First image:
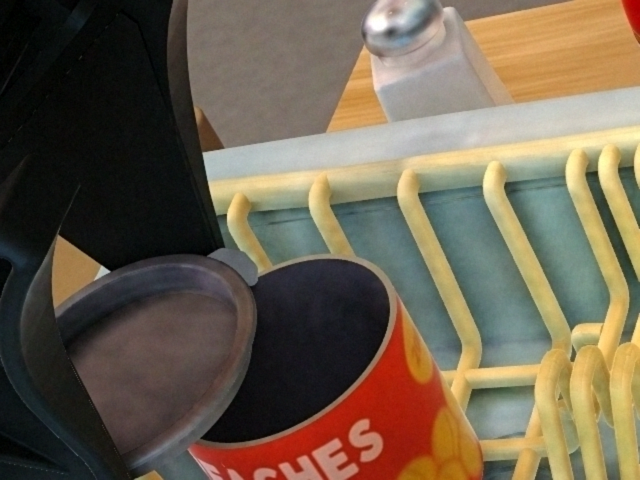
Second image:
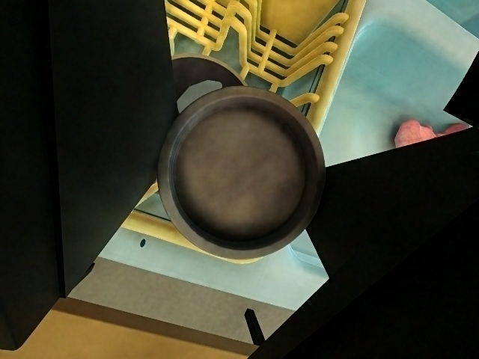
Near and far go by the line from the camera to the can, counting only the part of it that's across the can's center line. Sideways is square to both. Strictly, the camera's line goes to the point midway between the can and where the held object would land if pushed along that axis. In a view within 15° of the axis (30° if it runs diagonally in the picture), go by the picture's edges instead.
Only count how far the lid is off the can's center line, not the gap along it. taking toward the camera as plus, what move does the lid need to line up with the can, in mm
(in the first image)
-7.7 mm

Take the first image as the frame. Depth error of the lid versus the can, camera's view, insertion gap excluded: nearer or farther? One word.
nearer

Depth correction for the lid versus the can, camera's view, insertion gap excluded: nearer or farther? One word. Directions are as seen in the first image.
farther

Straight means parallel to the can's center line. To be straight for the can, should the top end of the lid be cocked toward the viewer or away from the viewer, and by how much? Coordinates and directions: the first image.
Away from the viewer, 2°

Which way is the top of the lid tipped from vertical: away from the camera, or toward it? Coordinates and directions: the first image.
toward

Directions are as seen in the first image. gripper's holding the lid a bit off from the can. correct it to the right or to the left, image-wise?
to the right

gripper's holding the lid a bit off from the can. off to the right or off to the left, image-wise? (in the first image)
to the left

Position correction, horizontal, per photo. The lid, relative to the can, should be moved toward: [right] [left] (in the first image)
Right
